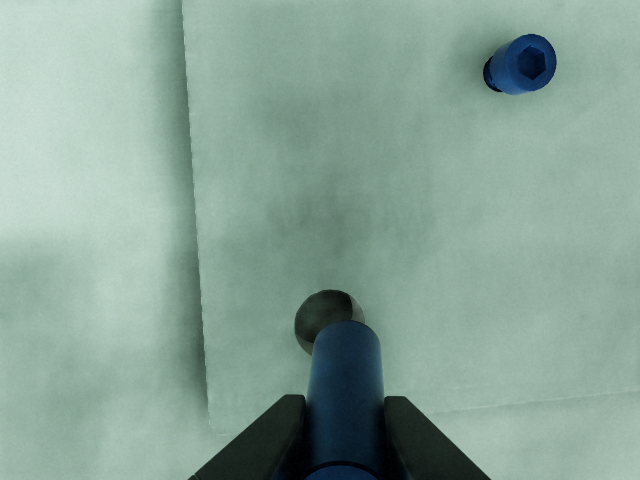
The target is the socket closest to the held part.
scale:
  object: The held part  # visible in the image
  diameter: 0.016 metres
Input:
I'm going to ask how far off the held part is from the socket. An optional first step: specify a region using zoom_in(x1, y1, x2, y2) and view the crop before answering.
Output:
zoom_in(260, 150, 590, 480)
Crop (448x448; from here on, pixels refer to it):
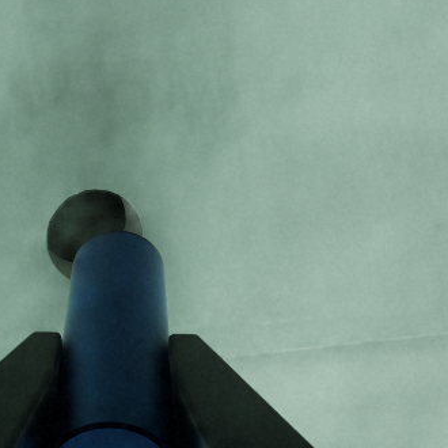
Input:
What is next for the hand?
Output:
Swing the held part's tail end 12° right and 13° up in the image, pivoting on its leading end. Move the held part 3.2 mm left and 4.8 mm up in the image. Then push it straight in.
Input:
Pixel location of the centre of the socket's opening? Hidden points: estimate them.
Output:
x=94, y=237
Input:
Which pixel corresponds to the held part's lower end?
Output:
x=118, y=270
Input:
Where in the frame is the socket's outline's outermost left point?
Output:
x=46, y=239
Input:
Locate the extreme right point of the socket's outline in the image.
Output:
x=142, y=235
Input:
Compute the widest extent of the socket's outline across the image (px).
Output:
97
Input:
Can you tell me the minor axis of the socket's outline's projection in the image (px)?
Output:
92
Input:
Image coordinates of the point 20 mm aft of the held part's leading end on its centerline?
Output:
x=116, y=336
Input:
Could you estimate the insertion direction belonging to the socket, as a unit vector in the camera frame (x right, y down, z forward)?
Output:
[-0.16, -0.11, 0.98]
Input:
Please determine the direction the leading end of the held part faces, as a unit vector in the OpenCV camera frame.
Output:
[0.06, -0.33, 0.94]
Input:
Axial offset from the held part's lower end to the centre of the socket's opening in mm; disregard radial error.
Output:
4.9 mm
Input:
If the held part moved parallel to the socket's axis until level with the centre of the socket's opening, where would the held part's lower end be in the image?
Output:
x=112, y=262
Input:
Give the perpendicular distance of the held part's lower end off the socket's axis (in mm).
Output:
5.8
